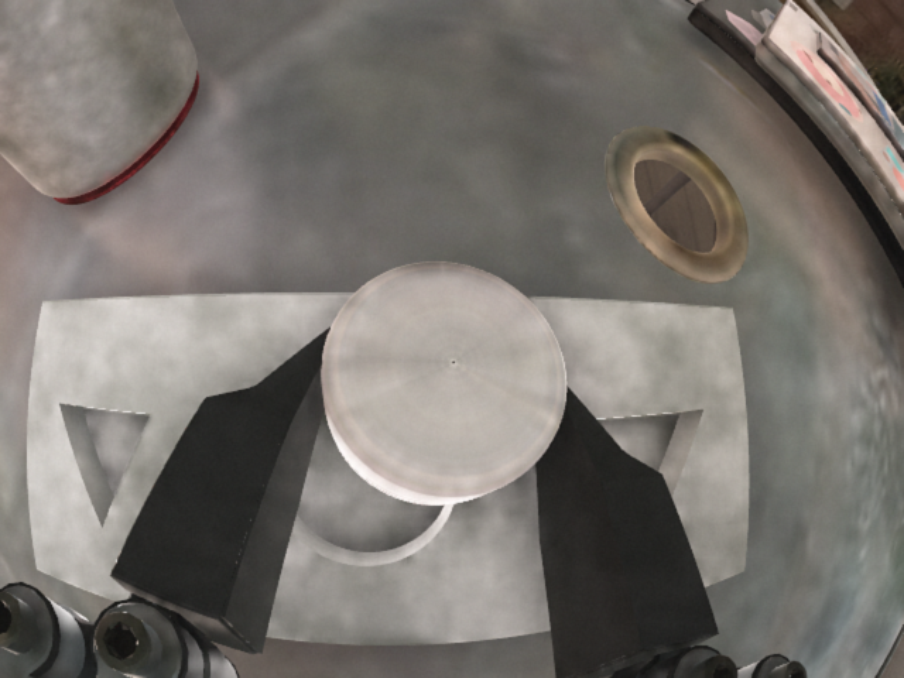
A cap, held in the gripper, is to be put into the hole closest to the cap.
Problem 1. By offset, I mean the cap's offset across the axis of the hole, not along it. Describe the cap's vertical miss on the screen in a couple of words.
Too far up
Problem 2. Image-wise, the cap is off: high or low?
High
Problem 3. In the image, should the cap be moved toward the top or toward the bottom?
Bottom
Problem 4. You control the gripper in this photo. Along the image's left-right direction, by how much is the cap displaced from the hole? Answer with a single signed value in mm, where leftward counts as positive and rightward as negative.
-15.3 mm
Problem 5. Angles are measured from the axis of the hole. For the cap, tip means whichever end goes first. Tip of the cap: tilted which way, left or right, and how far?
5° to the left
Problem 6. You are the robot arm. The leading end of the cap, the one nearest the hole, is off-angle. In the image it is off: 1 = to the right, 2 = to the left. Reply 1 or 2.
2
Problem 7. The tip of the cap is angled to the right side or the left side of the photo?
It is angled to the left side.
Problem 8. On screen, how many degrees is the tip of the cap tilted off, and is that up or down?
12°, down
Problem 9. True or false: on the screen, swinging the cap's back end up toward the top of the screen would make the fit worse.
True
